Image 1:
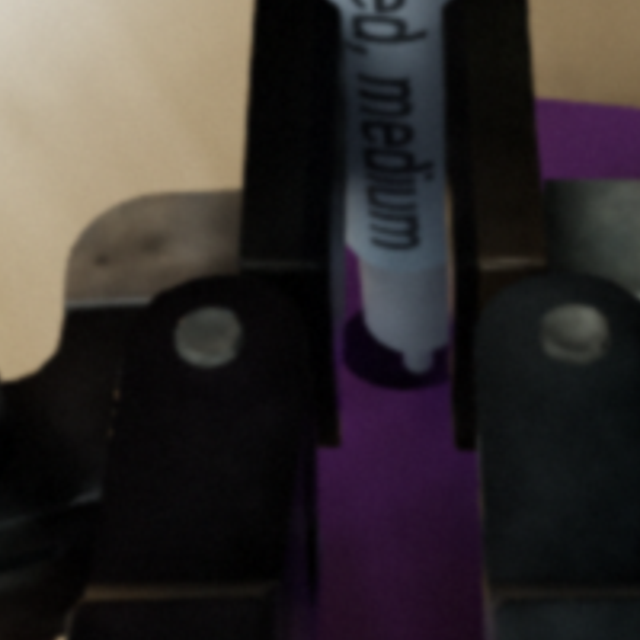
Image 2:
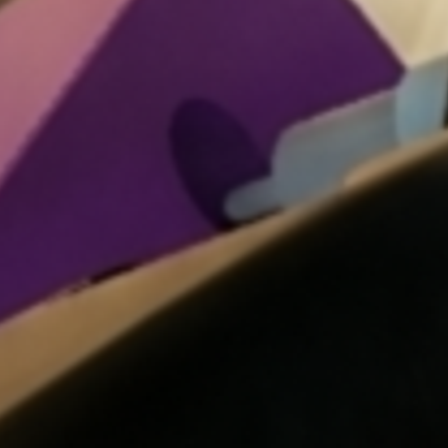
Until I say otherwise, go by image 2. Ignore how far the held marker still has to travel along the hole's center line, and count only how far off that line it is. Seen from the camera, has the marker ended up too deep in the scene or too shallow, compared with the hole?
Too shallow

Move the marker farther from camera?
Yes

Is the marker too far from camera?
No

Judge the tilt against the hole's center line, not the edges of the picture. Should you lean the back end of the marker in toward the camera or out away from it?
away

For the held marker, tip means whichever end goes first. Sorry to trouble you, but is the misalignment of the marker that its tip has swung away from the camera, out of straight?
Yes

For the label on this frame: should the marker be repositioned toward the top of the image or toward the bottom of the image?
Top

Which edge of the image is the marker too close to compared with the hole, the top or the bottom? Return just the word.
bottom

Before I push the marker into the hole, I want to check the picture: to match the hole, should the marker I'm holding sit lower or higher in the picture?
higher

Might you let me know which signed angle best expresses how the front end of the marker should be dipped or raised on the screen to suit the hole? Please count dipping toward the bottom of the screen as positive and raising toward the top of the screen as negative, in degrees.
+10°
